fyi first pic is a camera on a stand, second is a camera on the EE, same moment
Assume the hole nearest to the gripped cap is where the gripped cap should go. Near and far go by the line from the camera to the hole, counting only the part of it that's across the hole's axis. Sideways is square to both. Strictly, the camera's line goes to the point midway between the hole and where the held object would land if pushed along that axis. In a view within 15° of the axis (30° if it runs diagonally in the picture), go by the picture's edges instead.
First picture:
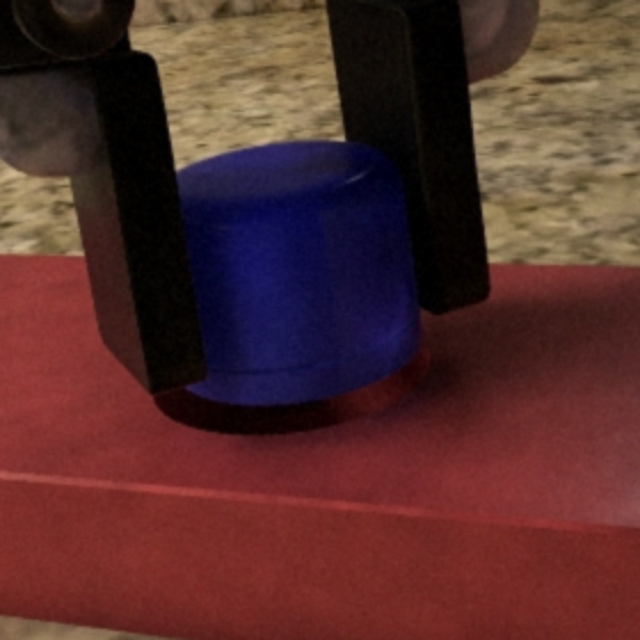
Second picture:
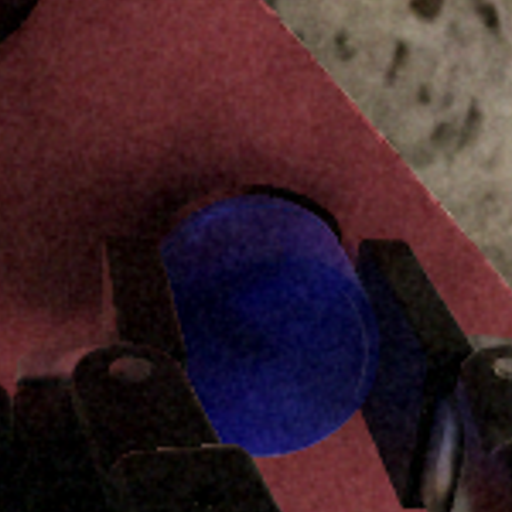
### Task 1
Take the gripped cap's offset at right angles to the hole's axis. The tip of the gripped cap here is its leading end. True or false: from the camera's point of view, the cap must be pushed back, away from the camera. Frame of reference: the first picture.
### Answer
True
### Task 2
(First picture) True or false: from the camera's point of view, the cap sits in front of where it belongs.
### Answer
True
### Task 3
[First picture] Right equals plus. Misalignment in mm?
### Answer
1.3 mm
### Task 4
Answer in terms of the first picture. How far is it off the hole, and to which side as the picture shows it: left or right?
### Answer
1.3 mm to the right
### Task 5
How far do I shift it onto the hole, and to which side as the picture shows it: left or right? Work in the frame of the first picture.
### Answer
1.3 mm to the left
